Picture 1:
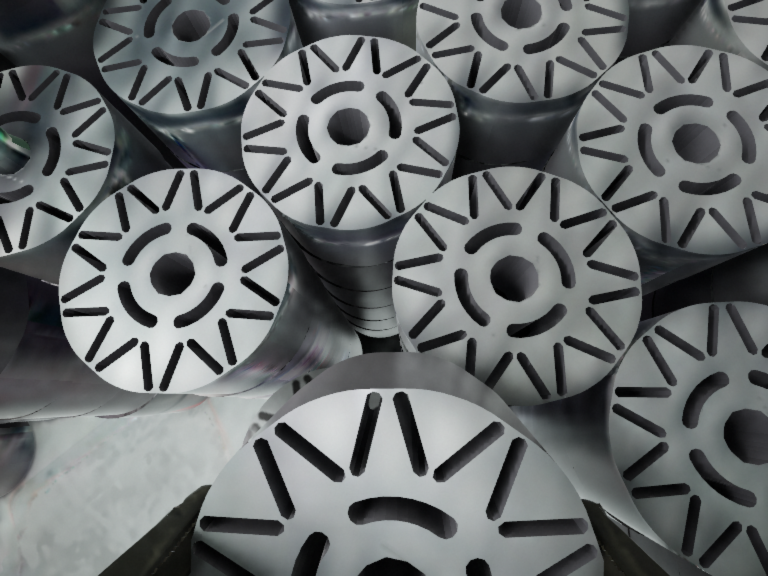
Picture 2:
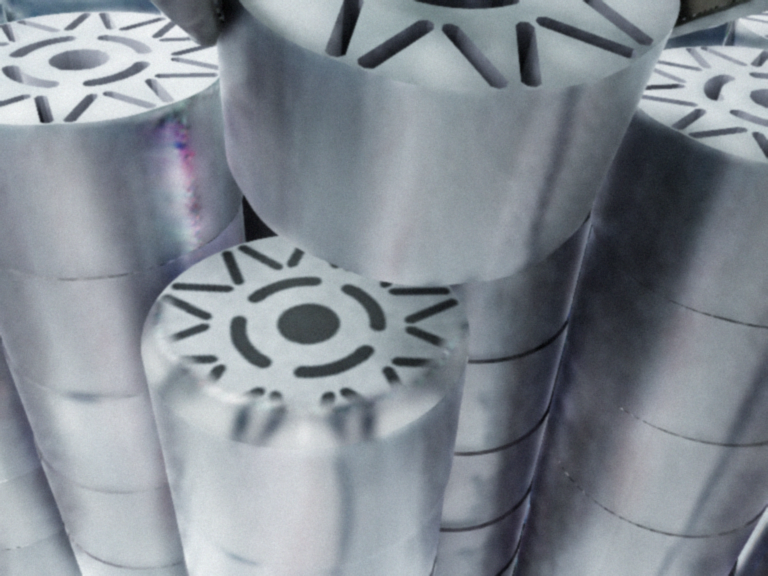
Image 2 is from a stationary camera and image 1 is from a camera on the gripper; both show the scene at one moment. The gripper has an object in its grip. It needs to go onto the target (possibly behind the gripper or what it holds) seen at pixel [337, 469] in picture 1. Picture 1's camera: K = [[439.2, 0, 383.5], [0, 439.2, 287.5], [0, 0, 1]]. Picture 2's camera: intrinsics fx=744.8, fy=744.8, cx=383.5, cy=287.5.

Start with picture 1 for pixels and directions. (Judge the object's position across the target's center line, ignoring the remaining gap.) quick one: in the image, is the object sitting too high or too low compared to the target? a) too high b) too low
a
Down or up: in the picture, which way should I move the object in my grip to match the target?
down
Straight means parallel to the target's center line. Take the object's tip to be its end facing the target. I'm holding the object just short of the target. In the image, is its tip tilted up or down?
Up
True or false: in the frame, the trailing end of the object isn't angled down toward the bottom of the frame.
False
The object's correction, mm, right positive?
-22.7 mm
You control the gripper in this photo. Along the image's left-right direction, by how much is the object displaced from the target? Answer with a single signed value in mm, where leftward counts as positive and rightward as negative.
-22.7 mm
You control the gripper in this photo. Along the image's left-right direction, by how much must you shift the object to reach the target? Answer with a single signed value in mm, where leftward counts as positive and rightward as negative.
+22.7 mm
